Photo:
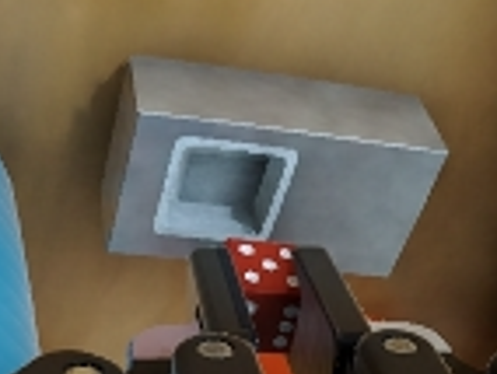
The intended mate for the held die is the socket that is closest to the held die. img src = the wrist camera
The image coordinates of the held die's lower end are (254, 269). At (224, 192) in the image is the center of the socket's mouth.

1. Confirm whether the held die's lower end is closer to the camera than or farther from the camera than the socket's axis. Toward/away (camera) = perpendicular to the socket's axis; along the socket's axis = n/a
farther
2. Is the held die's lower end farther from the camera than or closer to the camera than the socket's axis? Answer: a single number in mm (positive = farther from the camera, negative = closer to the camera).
+5
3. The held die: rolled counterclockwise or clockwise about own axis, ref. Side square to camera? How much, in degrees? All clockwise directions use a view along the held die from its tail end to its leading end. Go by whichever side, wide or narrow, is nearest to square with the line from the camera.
clockwise, 22°
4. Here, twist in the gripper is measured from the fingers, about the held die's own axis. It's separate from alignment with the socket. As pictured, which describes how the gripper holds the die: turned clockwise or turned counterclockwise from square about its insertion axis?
It's held turned clockwise from square.
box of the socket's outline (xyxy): [162, 144, 289, 236]
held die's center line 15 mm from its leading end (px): (265, 323)
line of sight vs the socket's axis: 40°
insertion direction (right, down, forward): [-0.05, -0.69, 0.72]
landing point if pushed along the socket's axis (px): (239, 210)
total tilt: 5°
